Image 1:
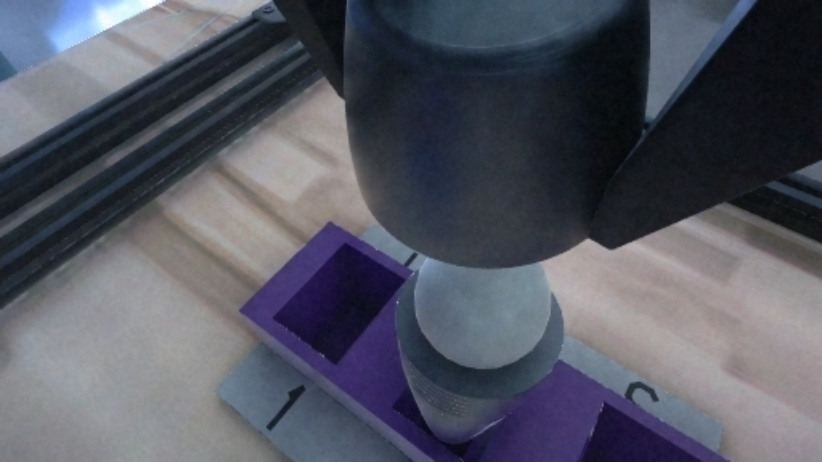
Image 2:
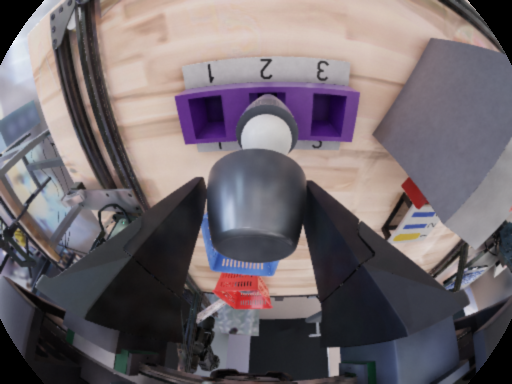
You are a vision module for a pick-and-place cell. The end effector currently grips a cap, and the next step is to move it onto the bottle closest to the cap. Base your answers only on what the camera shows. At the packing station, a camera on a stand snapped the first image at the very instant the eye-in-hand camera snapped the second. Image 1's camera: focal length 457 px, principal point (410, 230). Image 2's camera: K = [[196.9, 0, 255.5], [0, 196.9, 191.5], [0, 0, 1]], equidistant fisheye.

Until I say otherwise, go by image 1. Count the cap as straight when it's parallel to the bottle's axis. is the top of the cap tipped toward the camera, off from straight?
yes
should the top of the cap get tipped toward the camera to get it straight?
no
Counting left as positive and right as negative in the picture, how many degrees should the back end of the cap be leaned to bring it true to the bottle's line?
-4°
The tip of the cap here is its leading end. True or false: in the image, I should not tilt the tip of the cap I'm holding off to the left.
False
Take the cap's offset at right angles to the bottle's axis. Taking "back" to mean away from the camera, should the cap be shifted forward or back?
forward
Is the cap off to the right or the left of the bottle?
It's off to the left.
